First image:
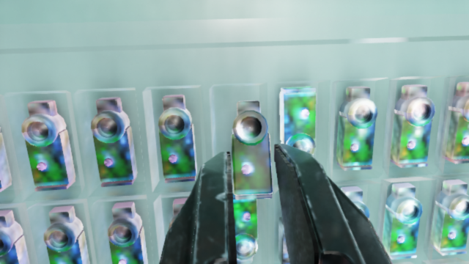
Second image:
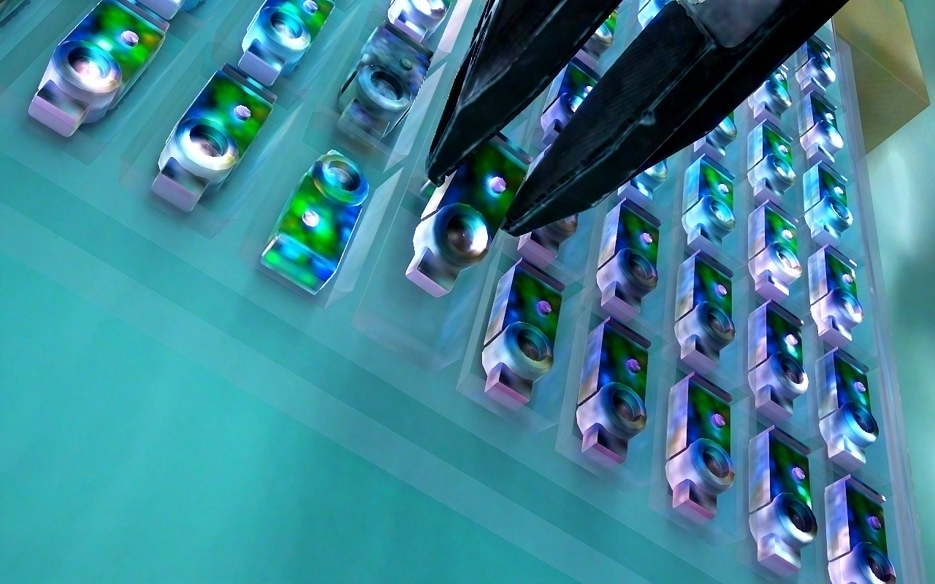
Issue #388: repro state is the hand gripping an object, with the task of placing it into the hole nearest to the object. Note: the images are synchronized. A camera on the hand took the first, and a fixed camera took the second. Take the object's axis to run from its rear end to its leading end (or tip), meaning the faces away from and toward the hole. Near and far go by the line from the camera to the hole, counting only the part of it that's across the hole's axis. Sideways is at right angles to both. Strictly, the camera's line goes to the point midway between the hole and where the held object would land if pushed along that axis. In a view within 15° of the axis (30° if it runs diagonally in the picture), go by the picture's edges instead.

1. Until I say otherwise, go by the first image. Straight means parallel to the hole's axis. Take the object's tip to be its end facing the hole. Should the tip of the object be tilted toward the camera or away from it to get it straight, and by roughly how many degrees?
Toward the camera, 22°

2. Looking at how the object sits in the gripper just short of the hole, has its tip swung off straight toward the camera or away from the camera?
Its tip has swung 22° away from the camera.

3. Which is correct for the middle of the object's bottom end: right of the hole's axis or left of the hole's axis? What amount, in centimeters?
right, 0.15 cm

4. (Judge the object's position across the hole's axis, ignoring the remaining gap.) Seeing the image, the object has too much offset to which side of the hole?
The right

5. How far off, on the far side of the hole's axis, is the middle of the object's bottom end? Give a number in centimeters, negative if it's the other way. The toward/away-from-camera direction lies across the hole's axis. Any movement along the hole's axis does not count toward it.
0.28

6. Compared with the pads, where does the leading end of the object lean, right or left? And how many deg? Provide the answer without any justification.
0°
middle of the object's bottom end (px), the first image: [249, 149]
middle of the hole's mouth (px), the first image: [239, 137]
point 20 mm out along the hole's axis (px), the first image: [246, 152]
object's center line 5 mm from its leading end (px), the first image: [250, 148]
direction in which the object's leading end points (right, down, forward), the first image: [-0.01, 0.15, 0.99]
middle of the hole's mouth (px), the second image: [434, 262]
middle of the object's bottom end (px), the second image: [455, 218]
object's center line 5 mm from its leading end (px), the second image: [468, 211]
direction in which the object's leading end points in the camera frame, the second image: [-0.48, 0.22, 0.85]
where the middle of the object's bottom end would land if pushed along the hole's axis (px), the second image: [426, 249]
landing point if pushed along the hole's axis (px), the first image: [246, 142]
